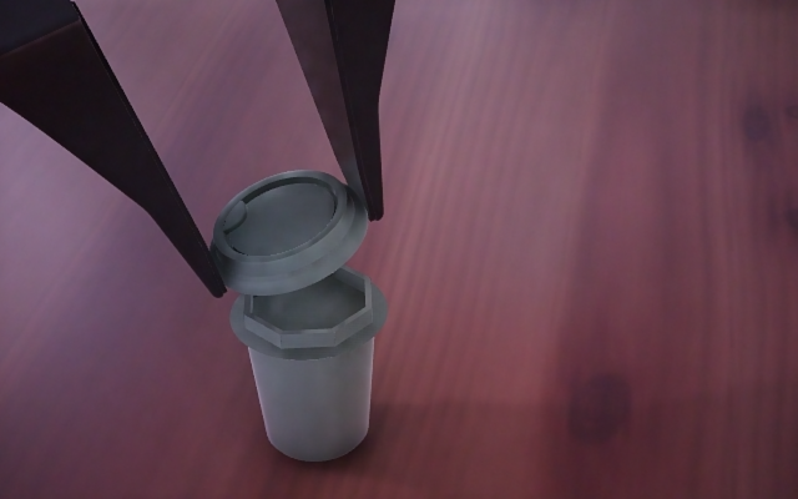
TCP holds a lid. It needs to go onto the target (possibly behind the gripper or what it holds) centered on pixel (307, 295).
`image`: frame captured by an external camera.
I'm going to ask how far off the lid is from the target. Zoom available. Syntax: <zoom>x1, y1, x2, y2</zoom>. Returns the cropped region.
<zoom>130, 80, 430, 380</zoom>
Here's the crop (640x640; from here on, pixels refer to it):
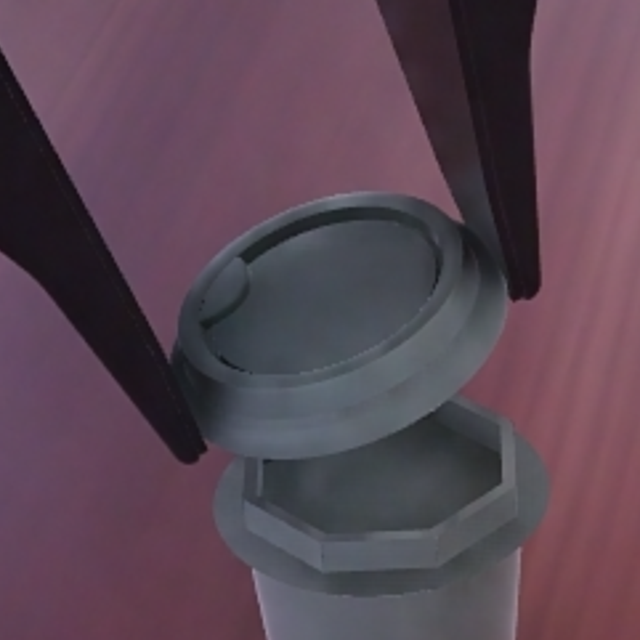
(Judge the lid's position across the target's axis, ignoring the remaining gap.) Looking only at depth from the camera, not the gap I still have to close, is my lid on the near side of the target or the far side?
It's on the far side.
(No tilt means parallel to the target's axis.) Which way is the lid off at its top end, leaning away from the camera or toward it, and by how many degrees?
Toward the camera, 5°
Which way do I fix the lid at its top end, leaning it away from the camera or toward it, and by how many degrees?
Away from the camera, 5°
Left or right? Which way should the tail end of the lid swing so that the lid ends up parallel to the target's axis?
right
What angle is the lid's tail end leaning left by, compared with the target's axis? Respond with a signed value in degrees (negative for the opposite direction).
+15
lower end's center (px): (341, 339)
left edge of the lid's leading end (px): (176, 387)
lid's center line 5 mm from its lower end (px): (326, 302)
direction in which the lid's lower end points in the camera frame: [0.27, 0.74, 0.62]
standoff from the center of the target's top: 14.0 mm
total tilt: 15°
